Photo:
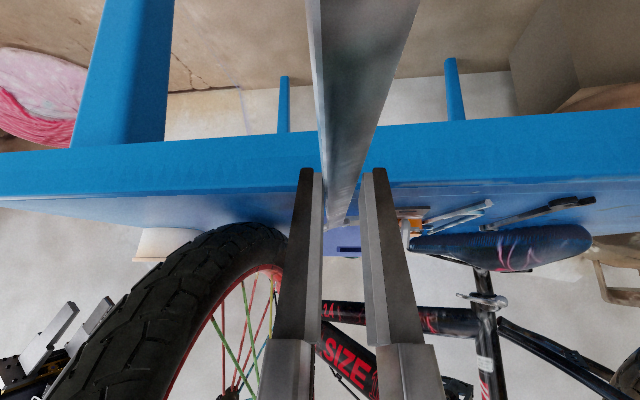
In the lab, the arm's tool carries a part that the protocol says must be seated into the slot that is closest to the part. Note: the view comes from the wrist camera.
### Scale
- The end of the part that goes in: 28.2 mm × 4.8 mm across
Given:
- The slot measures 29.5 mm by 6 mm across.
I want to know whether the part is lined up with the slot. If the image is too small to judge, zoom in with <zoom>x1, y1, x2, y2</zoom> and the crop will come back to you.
<zoom>290, 190, 390, 290</zoom>
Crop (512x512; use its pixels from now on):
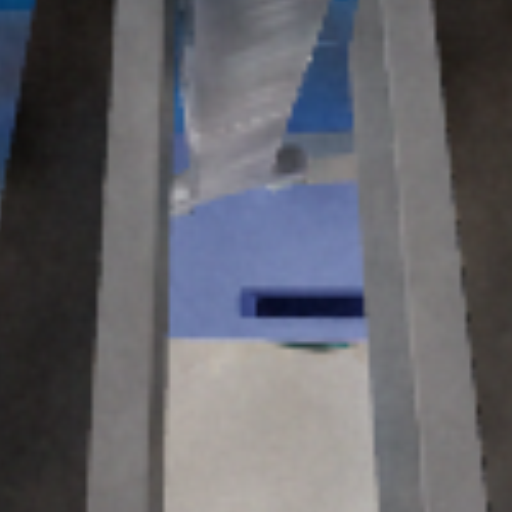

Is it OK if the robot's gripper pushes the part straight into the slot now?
No. Tilt the part's tail end 8° left, pivoting on its leading end. Roll it 16° clockwise, as seen from its tail end. Move the part 11.4 mm right and 18.2 mm down in the image. Then slide it straight in.
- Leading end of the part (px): (227, 190)
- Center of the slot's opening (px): (308, 303)

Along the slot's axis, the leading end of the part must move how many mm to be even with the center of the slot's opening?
Can't tell exactly from nearly end-on: roughly 23 to 51 mm. A look from the side would settle it.
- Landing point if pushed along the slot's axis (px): (252, 217)
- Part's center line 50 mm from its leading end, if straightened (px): (186, 145)
